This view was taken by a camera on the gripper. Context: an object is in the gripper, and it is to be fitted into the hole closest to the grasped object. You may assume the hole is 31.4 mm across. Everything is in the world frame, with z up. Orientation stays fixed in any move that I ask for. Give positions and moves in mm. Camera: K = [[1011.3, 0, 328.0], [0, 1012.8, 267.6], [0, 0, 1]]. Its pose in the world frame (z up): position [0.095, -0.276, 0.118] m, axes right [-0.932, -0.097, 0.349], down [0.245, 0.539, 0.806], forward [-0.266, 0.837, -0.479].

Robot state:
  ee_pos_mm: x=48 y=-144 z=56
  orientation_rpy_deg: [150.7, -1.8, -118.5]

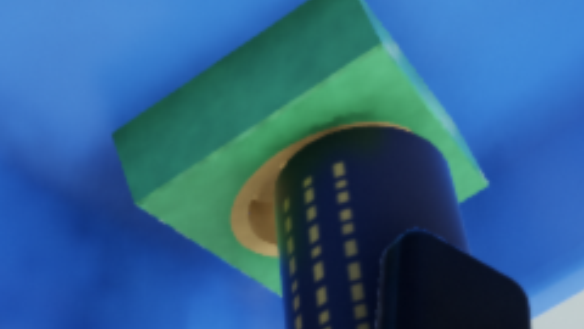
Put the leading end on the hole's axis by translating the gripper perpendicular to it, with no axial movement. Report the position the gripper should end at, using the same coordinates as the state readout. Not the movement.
x=50 y=-135 z=56
